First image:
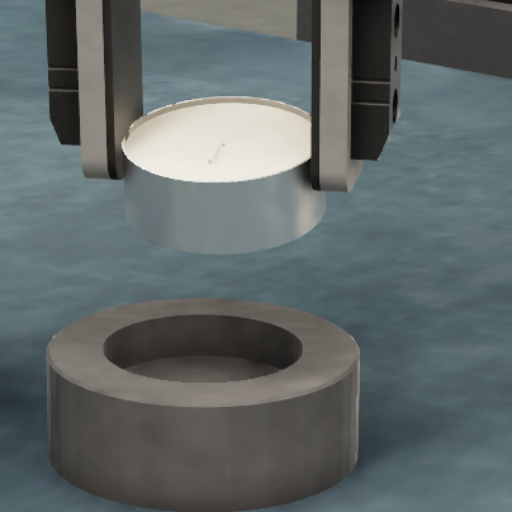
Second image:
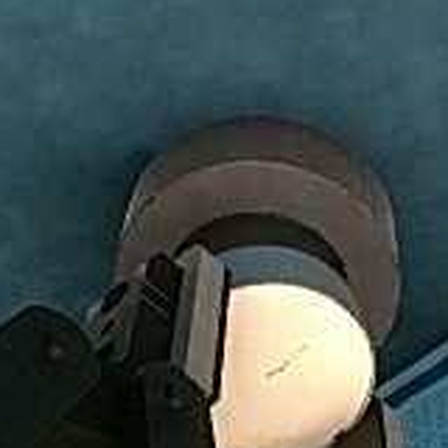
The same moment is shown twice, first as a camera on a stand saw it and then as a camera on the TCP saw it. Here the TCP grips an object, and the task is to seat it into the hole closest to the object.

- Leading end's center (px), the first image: (225, 209)
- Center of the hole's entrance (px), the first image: (202, 347)
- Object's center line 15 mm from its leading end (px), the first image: (222, 137)
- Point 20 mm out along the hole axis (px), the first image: (202, 251)
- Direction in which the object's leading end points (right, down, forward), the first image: [0.06, 0.88, 0.46]
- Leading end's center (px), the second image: (261, 337)
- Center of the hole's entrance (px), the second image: (257, 292)
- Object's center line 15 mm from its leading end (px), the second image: (268, 379)
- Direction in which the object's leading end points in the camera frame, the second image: [-0.16, -0.52, 0.84]
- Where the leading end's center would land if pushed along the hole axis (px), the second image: (267, 248)
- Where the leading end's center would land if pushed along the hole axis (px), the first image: (224, 366)
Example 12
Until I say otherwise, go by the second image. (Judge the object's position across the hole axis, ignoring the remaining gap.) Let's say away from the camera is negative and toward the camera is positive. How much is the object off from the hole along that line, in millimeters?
+11.4 mm
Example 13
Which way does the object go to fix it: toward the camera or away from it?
Away from the camera, 11.4 mm.
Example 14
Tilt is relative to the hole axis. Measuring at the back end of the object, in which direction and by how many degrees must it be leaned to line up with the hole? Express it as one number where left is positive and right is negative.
+7°
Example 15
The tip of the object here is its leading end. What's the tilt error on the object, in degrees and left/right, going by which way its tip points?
7° left
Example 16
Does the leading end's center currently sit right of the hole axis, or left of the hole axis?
Right
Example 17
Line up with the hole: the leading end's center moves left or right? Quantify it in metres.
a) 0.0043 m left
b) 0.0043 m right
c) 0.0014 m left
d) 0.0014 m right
c
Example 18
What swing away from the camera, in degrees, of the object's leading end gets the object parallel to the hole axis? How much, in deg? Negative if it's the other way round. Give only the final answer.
-8
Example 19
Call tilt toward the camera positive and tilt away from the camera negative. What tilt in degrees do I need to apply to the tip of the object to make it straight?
+8°
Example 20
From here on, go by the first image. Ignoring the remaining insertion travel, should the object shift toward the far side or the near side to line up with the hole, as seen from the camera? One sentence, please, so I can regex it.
It should shift toward the far side.
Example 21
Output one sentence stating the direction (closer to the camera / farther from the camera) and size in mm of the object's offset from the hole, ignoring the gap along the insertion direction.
The object is 10.7 mm closer to the camera.
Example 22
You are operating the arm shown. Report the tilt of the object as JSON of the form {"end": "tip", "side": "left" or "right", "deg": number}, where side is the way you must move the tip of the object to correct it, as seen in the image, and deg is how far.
{"end": "tip", "side": "left", "deg": 2}
